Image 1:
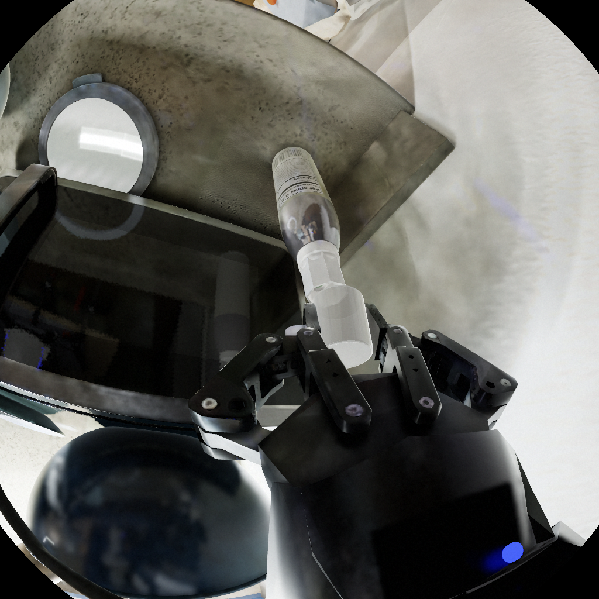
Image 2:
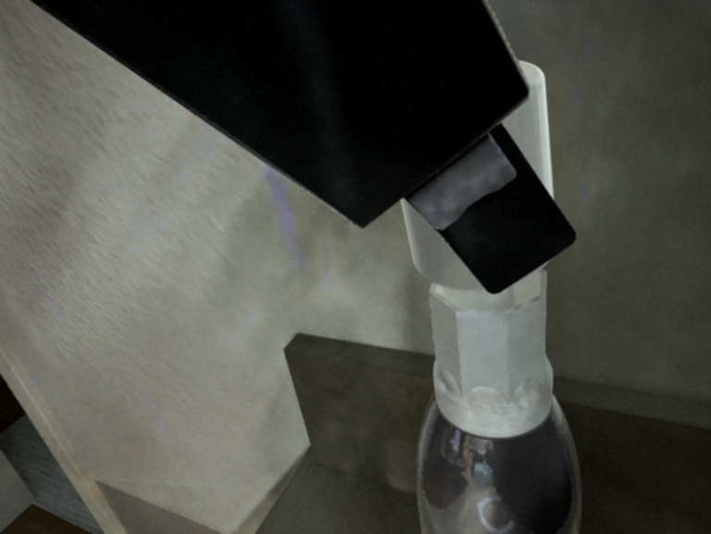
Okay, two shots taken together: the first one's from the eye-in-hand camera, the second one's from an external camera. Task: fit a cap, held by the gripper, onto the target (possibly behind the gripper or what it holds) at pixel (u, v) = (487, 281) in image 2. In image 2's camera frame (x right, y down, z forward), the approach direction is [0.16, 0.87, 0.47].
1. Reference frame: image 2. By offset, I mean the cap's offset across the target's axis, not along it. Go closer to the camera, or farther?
Closer.
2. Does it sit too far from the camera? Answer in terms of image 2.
Yes.
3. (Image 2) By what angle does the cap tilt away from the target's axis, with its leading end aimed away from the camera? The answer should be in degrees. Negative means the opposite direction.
8
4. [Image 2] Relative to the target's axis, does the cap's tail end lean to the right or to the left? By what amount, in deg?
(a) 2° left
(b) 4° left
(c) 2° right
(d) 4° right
b
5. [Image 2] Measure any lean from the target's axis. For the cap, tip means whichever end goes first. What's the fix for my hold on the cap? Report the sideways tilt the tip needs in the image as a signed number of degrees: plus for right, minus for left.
-4°
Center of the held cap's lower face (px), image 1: (337, 303)
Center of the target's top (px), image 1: (327, 295)
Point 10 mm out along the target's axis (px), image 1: (330, 307)
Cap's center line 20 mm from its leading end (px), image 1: (341, 327)
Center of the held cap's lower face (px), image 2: (481, 244)
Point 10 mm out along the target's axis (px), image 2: (486, 246)
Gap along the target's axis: 7.8 mm
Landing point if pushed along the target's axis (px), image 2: (482, 270)
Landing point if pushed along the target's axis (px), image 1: (335, 294)
